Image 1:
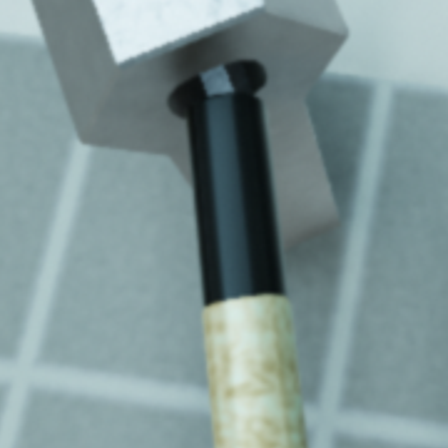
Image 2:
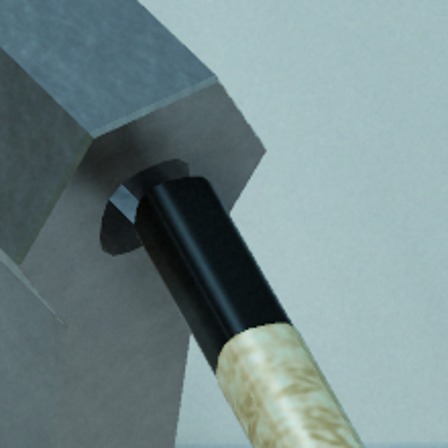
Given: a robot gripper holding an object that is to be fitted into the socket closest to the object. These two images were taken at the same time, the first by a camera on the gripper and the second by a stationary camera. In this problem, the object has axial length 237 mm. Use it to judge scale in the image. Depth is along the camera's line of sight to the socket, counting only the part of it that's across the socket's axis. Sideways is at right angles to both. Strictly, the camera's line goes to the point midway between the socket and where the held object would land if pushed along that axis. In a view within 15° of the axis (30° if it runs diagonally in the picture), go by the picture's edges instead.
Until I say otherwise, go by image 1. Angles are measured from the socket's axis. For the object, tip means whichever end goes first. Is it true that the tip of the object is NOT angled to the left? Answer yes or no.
yes

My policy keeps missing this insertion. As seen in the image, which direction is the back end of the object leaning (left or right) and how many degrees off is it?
Left, 14 degrees

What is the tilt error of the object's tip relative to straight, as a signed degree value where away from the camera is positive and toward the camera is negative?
-2°

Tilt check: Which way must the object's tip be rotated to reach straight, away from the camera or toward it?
The tip must be rotated 2° away from the camera.

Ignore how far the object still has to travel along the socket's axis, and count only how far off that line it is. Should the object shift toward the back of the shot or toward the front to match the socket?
Toward the back
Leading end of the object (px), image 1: [225, 104]
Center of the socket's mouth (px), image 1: [218, 89]
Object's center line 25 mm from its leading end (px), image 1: [254, 377]
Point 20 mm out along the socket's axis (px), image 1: [293, 280]
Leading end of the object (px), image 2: [170, 202]
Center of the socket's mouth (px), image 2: [145, 207]
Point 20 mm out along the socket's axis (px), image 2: [287, 346]
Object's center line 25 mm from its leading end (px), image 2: [285, 406]
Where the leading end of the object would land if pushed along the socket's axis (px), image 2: [150, 183]
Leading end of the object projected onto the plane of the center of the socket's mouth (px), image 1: [215, 77]

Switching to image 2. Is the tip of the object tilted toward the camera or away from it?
away

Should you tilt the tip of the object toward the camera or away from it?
toward

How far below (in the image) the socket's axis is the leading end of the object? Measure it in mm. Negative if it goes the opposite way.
-2
